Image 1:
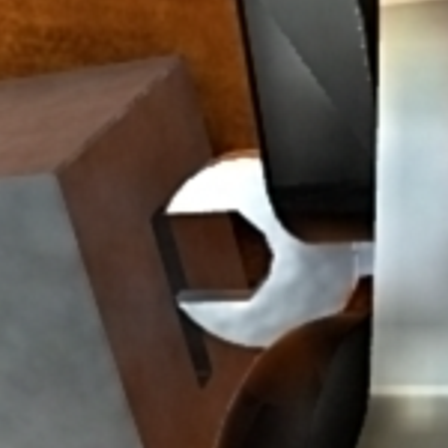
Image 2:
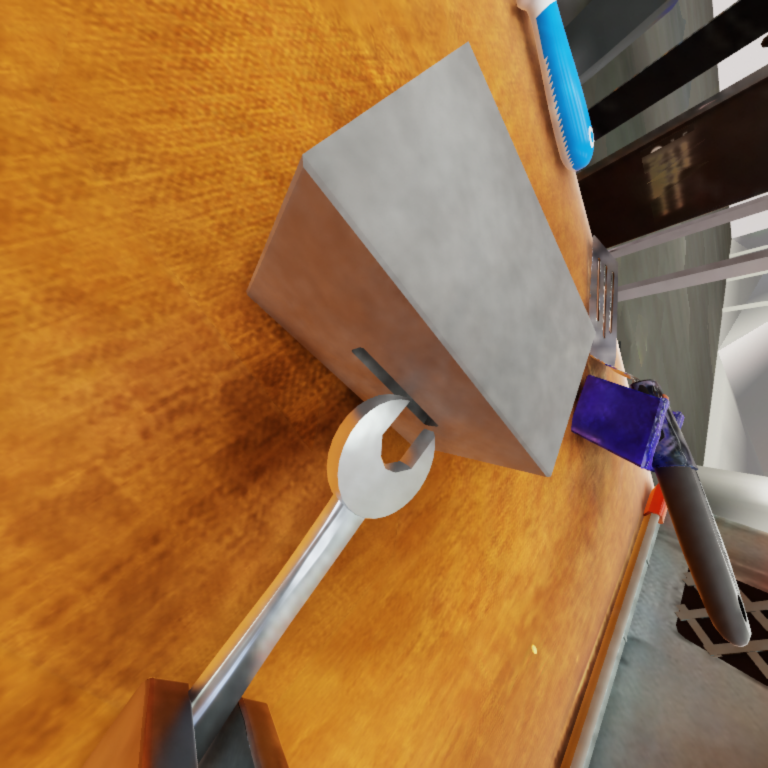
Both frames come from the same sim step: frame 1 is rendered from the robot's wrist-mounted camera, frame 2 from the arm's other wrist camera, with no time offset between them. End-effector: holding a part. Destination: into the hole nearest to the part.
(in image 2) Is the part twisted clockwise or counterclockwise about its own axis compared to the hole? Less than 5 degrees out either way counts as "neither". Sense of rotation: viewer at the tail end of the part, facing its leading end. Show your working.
Across its leading end, its midline runs from [401, 390] to [432, 430]
Matched to the hole, that would run from [397, 390] to [436, 431]
So it's rolled about 9° clockwise
Final answer: Clockwise
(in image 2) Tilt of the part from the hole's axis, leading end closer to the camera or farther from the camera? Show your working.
Leading end at [417, 411]
50 mm back along its center line: [273, 614]
If it were straight, that would be at [285, 637]
The difference has a component of 9.3 px farther from the camera
At about 2.78 px/mm, that's 9.3 / 2.78 = 3.3 mm
Its tail end leans asin(3.3 / 50) = 4° that way, so its leading end points closer to the camera
Final answer: Closer
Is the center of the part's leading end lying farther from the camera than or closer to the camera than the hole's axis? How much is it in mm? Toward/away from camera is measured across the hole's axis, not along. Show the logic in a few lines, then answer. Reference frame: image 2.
Image 2: leading end at [417, 411], hole at [397, 390]
Image 1: leading end at [170, 258], hole at [182, 298]
Let g be the gap along the axis, d the offset away from image 2's camera, and s the offset to the right in image 2
s ≈ 6.9 mm
In image 2 it looks 1.6 mm out along the axis: 0.92 g + 0.39 d - 0.02 s = 1.6
In image 1 it looks -6.0 mm across the axis (down is positive): -0.88 d - 0.48 s = -6.0
Solving: g = 0.6 mm, d = 3.1 mm
Final answer: Farther, 3.1 mm
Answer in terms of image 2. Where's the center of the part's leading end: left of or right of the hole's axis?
Right
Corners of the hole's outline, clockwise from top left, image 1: [164, 201], [213, 372], [201, 392], [149, 218]
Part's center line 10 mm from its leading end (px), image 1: [237, 252]
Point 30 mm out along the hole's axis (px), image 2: [322, 506]
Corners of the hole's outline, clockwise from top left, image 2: [349, 350], [362, 346], [440, 427], [424, 425]
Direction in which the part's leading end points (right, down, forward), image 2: [0.59, -0.74, 0.31]
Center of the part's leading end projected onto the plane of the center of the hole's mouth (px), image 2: [419, 409]
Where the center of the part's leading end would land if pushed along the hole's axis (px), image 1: [166, 258]
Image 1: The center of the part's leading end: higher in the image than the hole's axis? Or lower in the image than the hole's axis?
Higher
